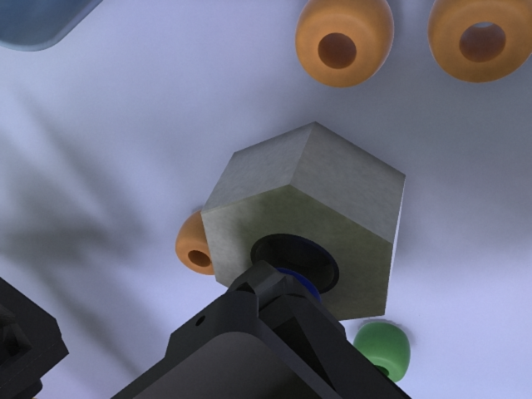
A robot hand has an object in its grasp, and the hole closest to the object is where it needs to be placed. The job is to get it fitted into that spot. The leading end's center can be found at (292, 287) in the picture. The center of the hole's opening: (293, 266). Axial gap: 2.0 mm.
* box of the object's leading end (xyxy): [263, 265, 322, 309]
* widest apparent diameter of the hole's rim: 82 px
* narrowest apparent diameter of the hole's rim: 50 px
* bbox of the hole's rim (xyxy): [255, 237, 334, 292]
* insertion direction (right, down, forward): [0.30, -0.66, 0.69]
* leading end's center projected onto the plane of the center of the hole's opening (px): (293, 283)
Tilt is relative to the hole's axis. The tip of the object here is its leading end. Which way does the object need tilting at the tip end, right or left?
Left
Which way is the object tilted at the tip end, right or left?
Right
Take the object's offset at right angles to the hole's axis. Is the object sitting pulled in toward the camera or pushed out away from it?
Pushed out away from the camera, 10.3 mm.
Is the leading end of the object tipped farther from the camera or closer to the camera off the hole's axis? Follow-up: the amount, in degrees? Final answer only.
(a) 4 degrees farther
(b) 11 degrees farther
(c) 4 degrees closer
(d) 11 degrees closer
c
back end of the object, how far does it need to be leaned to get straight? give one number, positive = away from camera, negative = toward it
-4°
